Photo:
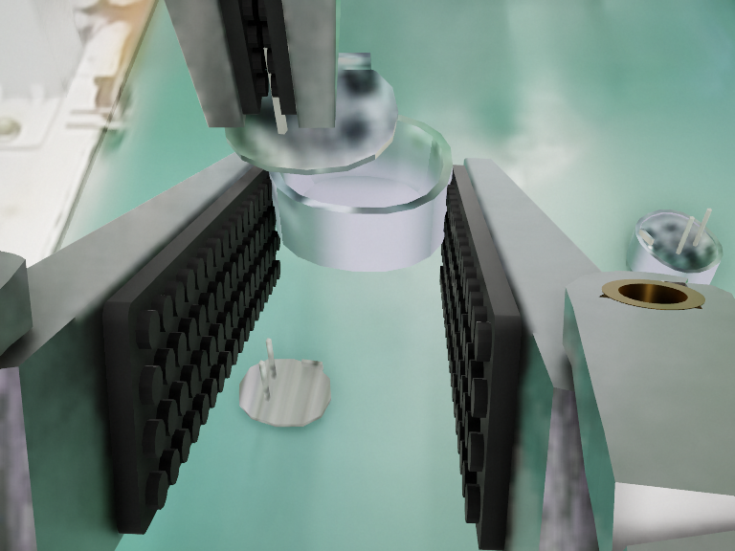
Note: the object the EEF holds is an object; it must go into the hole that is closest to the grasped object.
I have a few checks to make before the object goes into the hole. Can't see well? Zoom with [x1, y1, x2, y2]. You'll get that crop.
[80, 0, 490, 410]
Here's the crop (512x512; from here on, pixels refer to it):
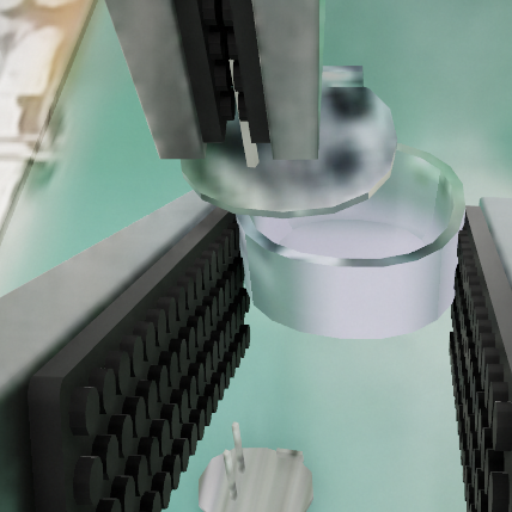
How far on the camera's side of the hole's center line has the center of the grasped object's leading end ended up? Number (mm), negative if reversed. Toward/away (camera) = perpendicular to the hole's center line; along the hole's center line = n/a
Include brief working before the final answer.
Lower end at (288, 146), hole at (350, 200)
Gap along the axis ≈ 9.1 mm
Pushed straight in, it lands at (292, 208)
Its miss has a component of 6.0 px nearer to the camera
Scale that way ≈ 5.66 px/mm
Offset = 6.0 / 5.66 = 1.1 mm
Final answer: 1.1
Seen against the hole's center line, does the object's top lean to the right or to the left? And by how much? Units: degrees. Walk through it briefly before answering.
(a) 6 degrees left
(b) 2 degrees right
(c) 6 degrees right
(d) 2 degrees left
Lower end at (288, 146)
10 mm back along its center line: (280, 81)
If it were straight, that would be at (283, 69)
The difference has a component of 2.8 px to the left
At about 9.72 px/mm, that's 2.8 / 9.72 = 0.3 mm
Its top leans asin(0.3 / 10) = 2° that way, so its lower end points to the right
Final answer: d
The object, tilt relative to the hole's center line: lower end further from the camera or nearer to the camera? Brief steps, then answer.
Lower end at (288, 146)
10 mm back along its center line: (280, 81)
If it were straight, that would be at (283, 69)
The difference has a component of 10.3 px nearer to the camera
At about 5.68 px/mm, that's 10.3 / 5.68 = 1.8 mm
Its top leans asin(1.8 / 10) = 10° that way, so its lower end points further from the camera
Final answer: further
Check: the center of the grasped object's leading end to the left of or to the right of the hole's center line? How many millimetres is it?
6.8 mm left
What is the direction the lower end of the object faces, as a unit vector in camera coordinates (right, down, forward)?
[0.02, 0.51, 0.86]
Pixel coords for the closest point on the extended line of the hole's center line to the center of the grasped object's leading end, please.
(349, 138)
